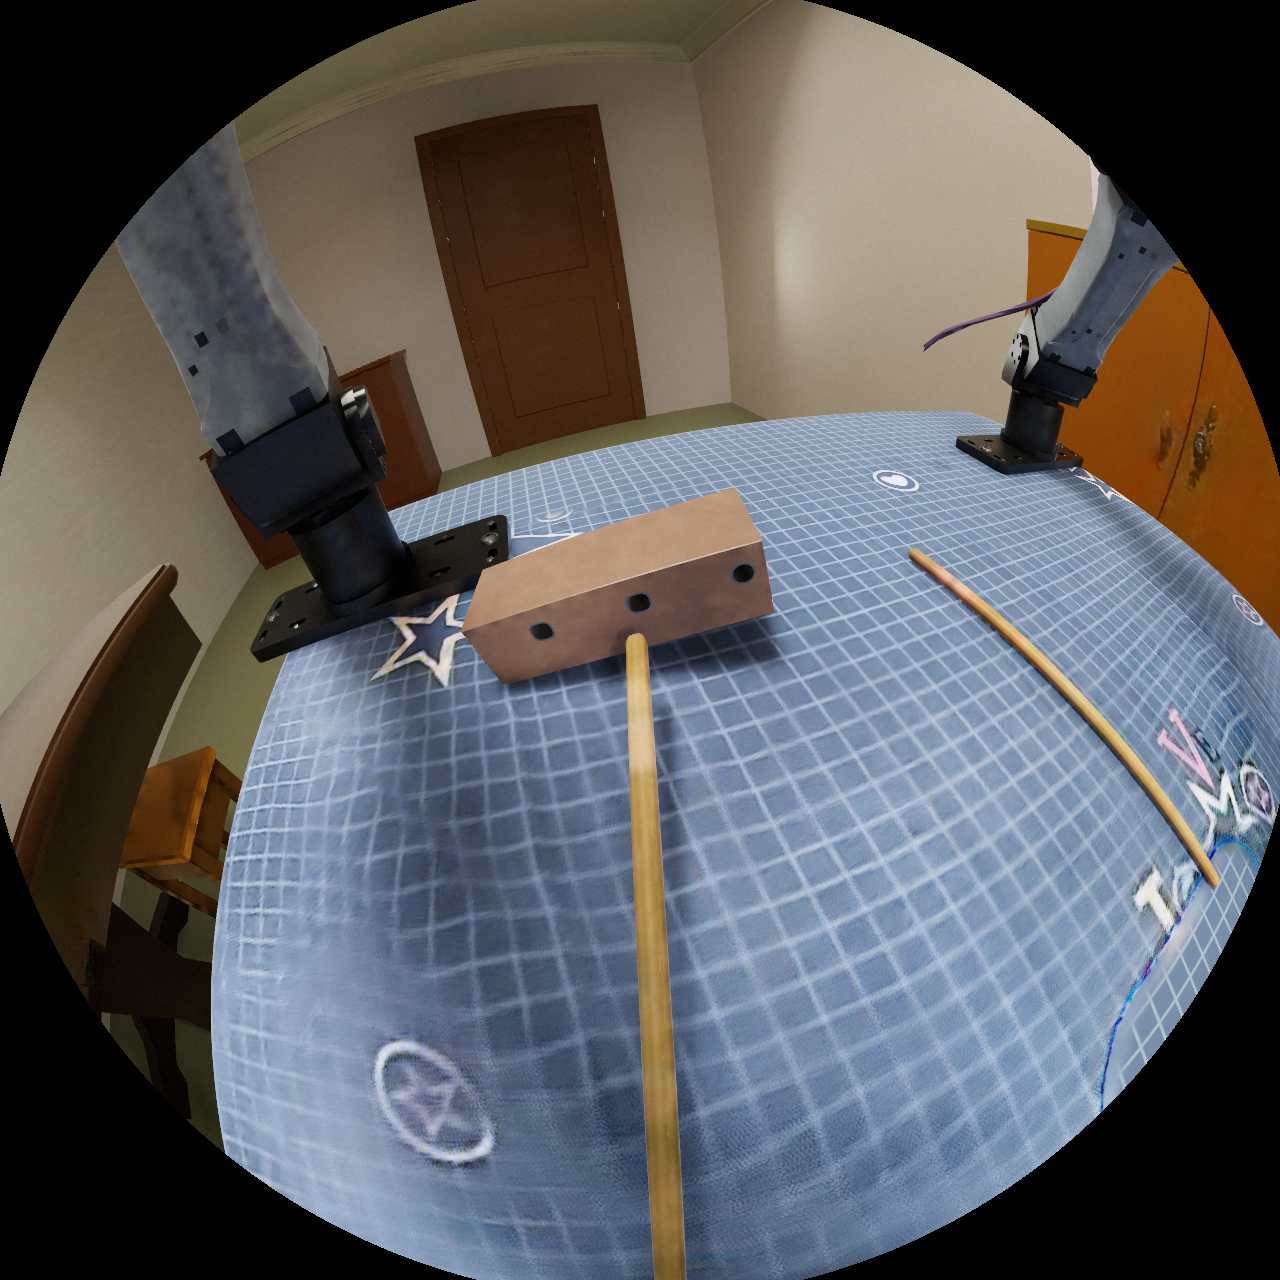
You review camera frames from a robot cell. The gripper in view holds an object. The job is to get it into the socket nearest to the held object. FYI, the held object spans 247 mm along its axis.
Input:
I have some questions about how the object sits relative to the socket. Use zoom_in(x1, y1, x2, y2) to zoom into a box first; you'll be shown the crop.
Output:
zoom_in(570, 570, 700, 700)
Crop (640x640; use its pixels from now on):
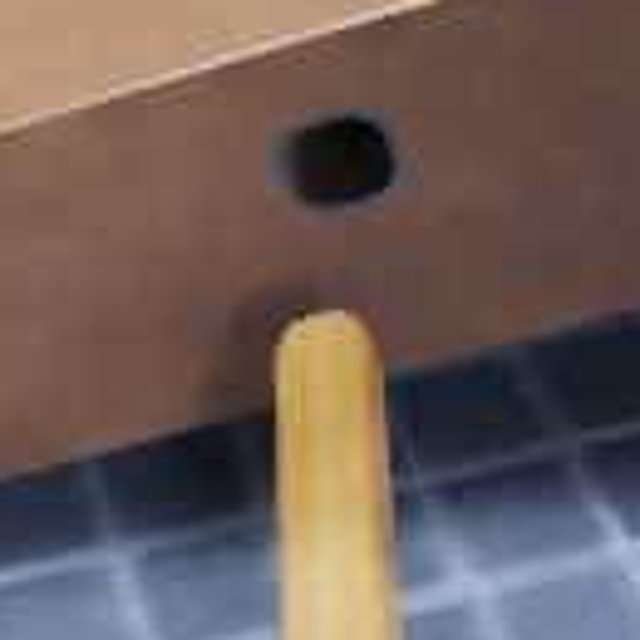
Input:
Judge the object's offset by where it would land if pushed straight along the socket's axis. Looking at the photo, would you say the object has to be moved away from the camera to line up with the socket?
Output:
No
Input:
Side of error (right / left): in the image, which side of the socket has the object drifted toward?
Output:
Left
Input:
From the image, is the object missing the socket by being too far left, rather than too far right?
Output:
Yes
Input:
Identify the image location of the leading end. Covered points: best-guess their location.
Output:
[327, 335]
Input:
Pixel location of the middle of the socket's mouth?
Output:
[339, 162]
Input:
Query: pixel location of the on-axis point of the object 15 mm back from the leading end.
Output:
[334, 489]
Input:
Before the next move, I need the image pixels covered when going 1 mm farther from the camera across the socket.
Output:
10.3
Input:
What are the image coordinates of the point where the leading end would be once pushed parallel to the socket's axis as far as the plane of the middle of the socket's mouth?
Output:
[318, 193]
